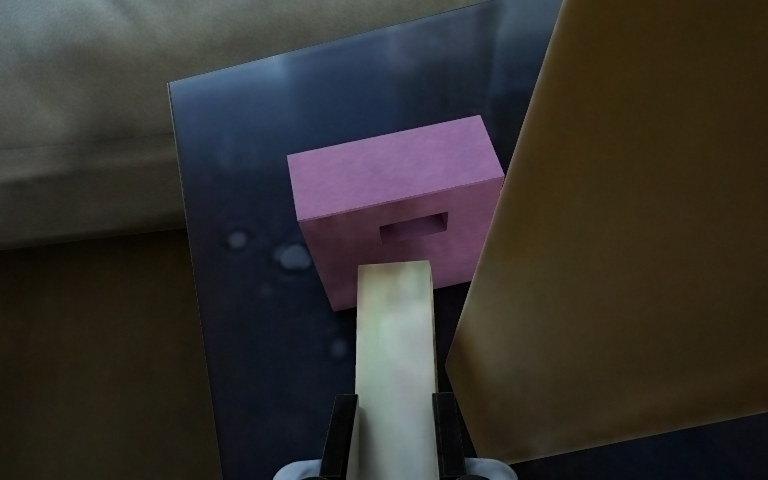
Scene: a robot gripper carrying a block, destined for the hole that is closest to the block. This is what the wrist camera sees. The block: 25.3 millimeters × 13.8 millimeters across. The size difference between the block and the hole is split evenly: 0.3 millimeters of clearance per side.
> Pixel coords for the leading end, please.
x=395, y=270

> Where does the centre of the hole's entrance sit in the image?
x=414, y=228

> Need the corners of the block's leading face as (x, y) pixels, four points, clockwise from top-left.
x=357, y=264, x=429, y=259, x=432, y=275, x=364, y=280

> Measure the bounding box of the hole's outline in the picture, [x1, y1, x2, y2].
[379, 211, 448, 245]

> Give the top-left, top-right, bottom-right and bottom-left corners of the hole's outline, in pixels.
x=379, y=226, x=448, y=211, x=446, y=230, x=381, y=245

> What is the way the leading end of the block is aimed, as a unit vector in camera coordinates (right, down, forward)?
[0.00, -0.88, 0.48]

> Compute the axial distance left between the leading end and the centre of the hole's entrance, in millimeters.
15.1 mm

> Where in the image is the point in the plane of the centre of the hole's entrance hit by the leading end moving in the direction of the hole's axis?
x=386, y=234

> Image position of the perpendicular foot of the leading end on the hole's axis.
x=424, y=263

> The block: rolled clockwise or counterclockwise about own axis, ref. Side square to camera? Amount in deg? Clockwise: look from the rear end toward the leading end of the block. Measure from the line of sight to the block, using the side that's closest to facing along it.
Counterclockwise, 7°

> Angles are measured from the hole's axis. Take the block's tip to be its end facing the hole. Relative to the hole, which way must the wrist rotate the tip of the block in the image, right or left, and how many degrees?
Left, 12 degrees

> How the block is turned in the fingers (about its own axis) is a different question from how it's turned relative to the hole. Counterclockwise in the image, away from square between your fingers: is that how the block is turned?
Yes

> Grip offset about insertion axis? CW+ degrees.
-6°

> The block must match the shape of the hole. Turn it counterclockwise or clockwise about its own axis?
Clockwise

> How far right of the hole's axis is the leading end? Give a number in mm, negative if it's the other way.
-10.5
